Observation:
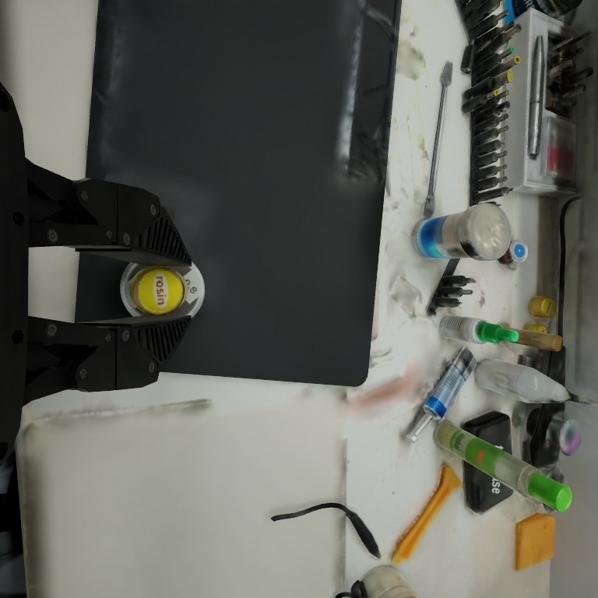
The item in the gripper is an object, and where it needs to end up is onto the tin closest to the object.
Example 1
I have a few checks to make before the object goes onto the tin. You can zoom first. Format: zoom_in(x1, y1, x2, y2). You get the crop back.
zoom_in(100, 240, 210, 350)
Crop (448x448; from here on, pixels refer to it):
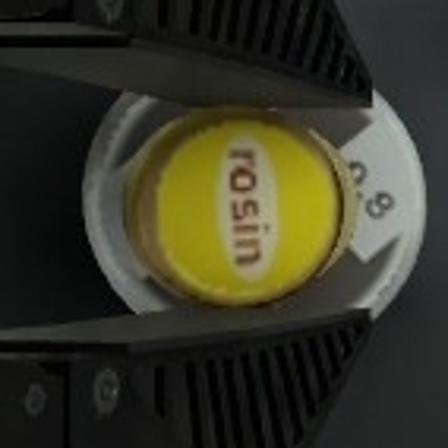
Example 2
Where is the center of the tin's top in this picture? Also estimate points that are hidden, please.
(269, 205)
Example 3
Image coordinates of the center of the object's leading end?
(229, 207)
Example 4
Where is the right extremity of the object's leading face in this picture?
(327, 206)
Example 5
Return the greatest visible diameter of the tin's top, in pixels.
169
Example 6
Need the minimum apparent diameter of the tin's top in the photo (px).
156
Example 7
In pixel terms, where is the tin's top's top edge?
(268, 126)
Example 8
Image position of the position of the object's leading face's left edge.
(121, 208)
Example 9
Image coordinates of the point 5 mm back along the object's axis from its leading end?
(239, 207)
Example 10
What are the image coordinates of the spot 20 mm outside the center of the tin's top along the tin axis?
(272, 207)
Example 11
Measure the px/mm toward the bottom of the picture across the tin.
5.9
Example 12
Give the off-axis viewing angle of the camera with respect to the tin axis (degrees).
1
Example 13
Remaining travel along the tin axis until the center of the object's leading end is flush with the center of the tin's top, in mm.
Hard to tell when looking along the axis: probably 22 to 48 mm. A side view would help.
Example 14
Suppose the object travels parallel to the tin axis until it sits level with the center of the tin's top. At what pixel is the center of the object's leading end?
(230, 204)
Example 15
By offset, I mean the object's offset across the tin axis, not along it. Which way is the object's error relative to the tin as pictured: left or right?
Left
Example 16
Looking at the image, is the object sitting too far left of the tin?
Yes
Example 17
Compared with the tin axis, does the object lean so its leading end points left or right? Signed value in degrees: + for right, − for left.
-17
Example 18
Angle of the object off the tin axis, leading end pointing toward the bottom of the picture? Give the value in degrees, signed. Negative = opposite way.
+1
